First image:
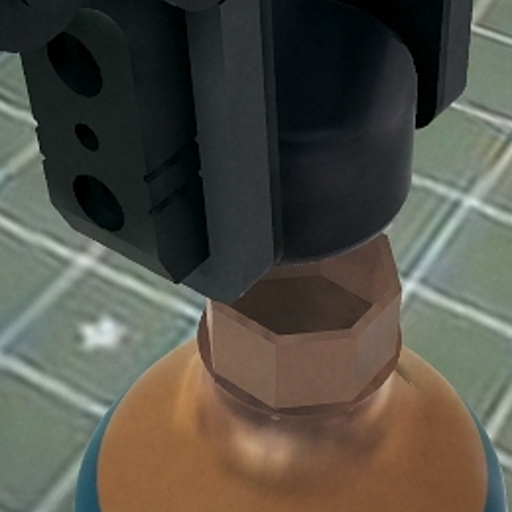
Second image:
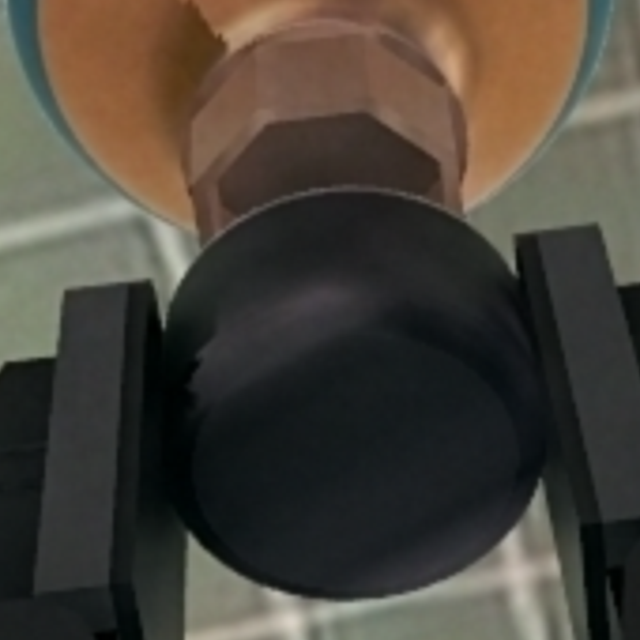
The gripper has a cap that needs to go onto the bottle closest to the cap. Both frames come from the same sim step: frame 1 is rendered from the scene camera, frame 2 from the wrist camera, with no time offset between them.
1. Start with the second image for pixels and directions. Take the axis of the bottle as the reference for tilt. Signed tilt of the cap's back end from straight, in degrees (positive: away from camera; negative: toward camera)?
+4°
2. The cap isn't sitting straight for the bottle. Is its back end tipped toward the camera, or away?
Away
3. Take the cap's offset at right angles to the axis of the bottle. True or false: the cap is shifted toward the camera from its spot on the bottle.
False
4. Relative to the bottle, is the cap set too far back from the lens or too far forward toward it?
Too far back from the lens, 3.0 mm.
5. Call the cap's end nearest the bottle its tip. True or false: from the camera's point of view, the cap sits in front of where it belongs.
False
